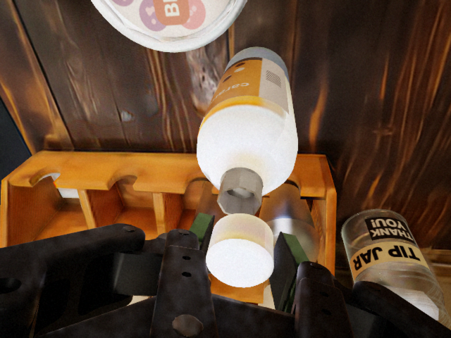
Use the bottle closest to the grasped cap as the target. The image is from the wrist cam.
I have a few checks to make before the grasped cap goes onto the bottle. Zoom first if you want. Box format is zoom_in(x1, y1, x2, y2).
zoom_in(190, 160, 350, 320)
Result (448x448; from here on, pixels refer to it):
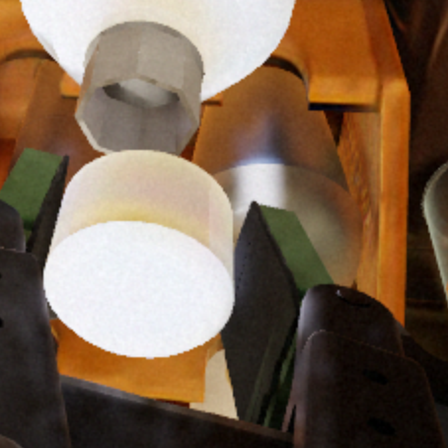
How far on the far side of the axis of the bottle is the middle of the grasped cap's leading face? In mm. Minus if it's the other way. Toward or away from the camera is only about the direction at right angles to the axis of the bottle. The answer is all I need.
+0.2
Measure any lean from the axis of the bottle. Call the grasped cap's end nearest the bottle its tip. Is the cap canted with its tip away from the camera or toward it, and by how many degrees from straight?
Tip away from the camera, 7°
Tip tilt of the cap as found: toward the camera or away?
As found, the tip is tilted 7° away from the camera.
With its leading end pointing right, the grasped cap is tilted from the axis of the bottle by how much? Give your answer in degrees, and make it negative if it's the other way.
+1
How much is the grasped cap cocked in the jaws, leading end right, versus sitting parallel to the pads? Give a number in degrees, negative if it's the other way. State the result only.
-1
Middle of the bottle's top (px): x=136, y=120
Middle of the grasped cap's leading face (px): x=146, y=216
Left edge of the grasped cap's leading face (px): x=62, y=204
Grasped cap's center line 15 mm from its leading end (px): x=139, y=276
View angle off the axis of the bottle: 44°
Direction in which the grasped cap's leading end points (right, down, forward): [0.14, -0.49, 0.86]
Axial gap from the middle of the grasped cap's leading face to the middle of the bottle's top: 25.9 mm
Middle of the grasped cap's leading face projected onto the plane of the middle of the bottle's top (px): x=156, y=123
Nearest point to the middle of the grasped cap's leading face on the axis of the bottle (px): x=123, y=213
